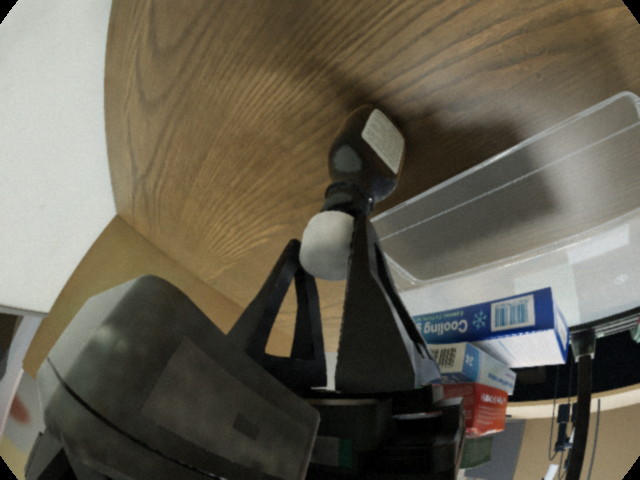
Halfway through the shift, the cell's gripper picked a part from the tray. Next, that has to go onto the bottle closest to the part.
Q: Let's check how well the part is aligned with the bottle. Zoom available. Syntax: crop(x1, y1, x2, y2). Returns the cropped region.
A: crop(280, 180, 380, 280)
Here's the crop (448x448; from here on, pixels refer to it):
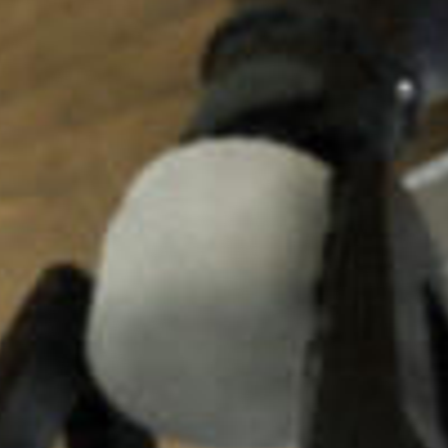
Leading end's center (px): (245, 234)
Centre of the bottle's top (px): (273, 180)
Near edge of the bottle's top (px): (300, 116)
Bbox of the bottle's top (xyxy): [178, 106, 371, 247]
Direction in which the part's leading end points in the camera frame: [0.14, -0.71, 0.69]
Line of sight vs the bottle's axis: 50°
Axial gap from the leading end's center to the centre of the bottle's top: 8 mm
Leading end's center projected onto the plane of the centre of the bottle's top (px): (267, 183)
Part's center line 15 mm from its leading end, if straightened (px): (201, 336)
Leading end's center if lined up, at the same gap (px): (251, 231)

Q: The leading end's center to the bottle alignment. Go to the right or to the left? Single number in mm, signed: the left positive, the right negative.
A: 0

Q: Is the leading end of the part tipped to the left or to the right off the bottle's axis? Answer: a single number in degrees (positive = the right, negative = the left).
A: -10

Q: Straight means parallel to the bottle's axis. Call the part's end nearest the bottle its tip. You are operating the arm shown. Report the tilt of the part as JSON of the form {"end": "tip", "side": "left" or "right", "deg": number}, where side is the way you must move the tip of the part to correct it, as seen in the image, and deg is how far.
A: {"end": "tip", "side": "right", "deg": 10}

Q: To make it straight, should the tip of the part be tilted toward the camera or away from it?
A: The tip should be tilted 10° toward the camera.

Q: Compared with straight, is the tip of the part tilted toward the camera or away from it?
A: The tip is tilted 10° away from the camera.
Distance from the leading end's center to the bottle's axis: 1 mm
